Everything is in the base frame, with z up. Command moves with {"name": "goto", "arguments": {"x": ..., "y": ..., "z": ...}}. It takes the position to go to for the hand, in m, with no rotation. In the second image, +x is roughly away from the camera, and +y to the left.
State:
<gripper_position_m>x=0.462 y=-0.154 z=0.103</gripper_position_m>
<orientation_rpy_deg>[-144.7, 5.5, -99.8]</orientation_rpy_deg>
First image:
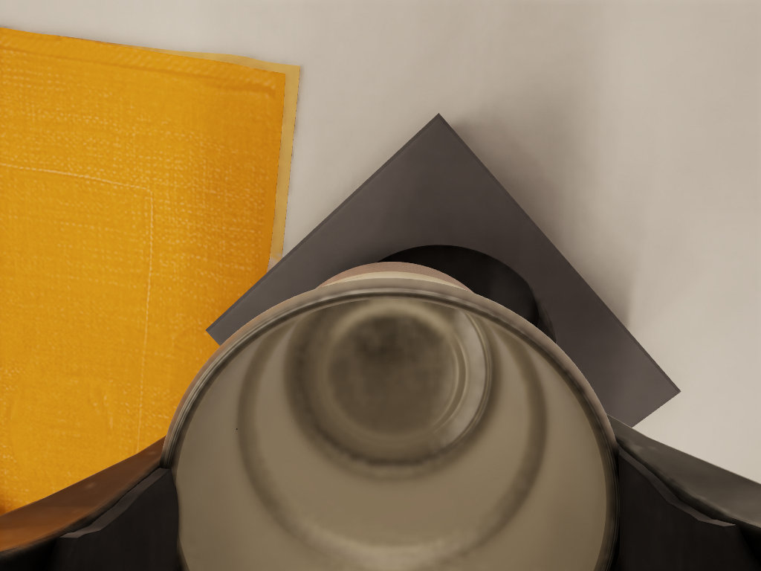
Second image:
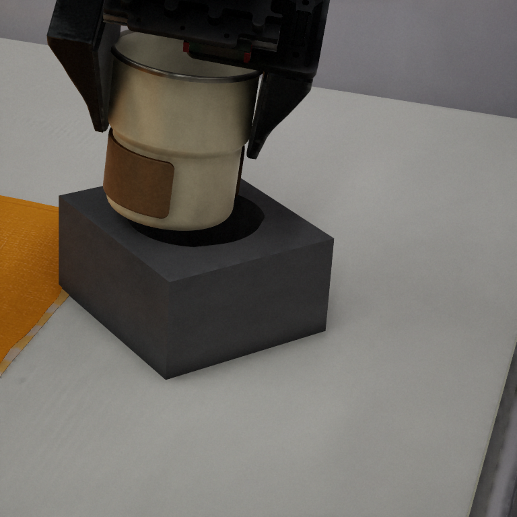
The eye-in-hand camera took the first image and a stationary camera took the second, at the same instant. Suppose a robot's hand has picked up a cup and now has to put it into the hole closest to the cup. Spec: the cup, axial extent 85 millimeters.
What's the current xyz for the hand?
x=0.462 y=-0.154 z=0.103
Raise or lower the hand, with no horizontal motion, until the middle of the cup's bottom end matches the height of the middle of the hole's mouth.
{"name": "goto", "arguments": {"x": 0.462, "y": -0.154, "z": 0.098}}
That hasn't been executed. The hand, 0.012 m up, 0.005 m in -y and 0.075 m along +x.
{"name": "goto", "arguments": {"x": 0.537, "y": -0.159, "z": 0.115}}
